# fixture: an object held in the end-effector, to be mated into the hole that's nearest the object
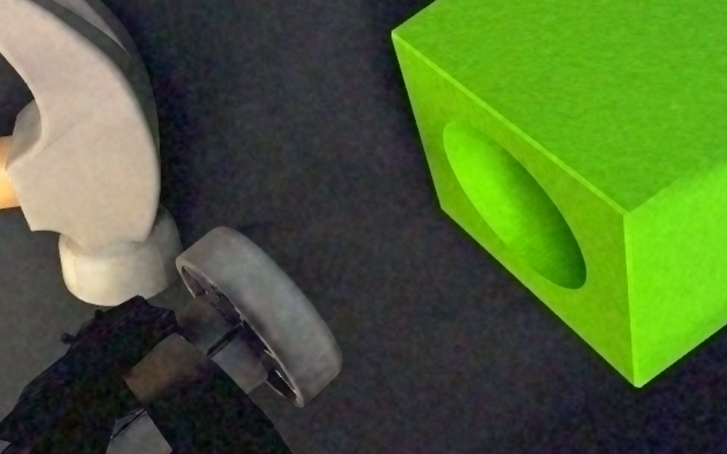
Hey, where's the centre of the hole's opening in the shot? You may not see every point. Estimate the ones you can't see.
(510, 205)
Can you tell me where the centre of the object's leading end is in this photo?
(280, 294)
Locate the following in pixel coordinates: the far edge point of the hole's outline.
(484, 220)
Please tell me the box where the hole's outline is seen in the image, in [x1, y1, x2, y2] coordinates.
[443, 121, 586, 288]
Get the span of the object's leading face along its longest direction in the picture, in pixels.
190 px
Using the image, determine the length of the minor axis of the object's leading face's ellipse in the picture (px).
38 px
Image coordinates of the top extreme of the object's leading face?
(219, 224)
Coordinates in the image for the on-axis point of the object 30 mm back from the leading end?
(146, 411)
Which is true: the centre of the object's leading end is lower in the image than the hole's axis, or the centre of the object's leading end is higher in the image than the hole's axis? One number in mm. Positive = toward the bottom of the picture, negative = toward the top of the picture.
-10.1
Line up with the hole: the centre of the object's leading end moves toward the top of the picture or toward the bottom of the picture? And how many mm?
down, 10.1 mm
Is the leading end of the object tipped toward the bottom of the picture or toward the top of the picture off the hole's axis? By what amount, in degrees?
up, 5.7 deg
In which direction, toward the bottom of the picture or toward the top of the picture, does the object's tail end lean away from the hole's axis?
down
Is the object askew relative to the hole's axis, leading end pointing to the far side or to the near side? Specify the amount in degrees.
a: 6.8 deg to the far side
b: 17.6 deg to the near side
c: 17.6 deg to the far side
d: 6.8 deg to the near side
a
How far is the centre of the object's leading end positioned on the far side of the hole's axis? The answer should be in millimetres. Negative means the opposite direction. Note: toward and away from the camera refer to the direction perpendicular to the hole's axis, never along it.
0.3
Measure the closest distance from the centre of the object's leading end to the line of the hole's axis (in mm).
10.1 mm
